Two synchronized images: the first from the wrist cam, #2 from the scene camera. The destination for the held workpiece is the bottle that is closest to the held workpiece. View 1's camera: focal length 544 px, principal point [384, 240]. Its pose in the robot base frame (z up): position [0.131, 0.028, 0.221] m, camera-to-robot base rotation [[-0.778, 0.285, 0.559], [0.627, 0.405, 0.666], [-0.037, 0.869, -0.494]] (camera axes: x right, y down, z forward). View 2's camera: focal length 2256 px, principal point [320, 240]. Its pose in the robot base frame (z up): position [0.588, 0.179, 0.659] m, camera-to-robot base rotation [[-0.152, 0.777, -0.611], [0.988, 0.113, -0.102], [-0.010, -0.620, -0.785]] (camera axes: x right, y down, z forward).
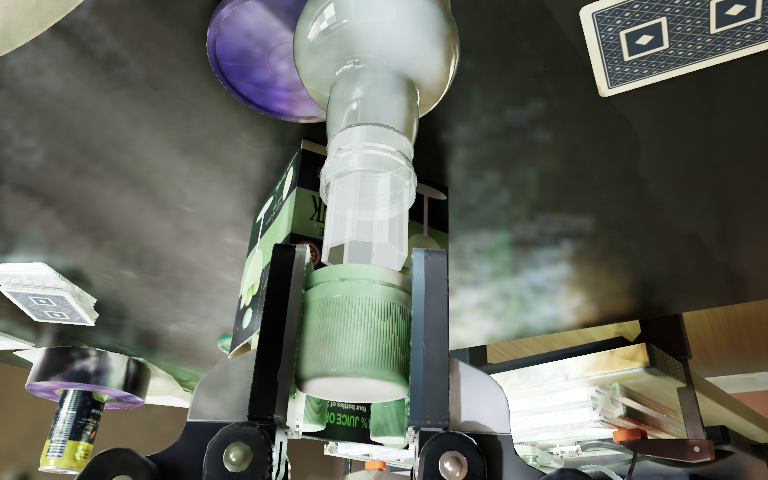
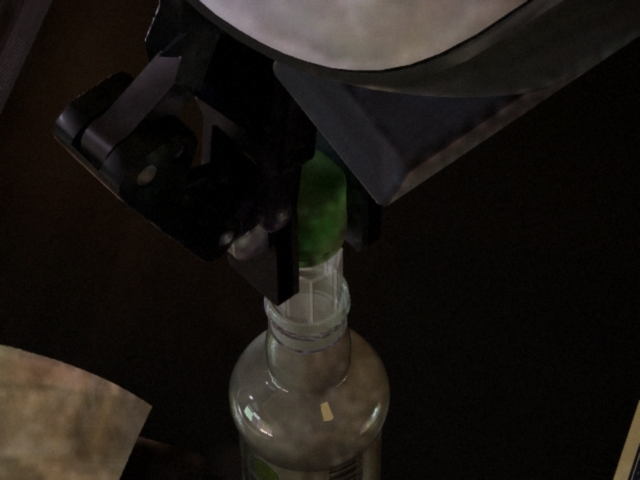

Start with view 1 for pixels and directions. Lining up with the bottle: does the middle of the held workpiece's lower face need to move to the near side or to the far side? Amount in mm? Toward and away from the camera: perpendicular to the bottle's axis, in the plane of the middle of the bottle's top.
1.9 mm to the far side

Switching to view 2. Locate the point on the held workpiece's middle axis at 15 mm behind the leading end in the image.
[299, 198]

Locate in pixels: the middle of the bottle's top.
[306, 254]

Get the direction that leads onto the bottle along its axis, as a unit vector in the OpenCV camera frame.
[0.01, 0.62, 0.78]

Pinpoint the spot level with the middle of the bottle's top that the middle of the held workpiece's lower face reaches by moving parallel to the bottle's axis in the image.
[300, 251]

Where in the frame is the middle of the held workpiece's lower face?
[300, 232]

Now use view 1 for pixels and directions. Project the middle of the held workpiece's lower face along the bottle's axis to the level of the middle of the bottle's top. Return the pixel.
[362, 254]

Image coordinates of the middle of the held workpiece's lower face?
[359, 287]

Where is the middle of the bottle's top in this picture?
[363, 258]
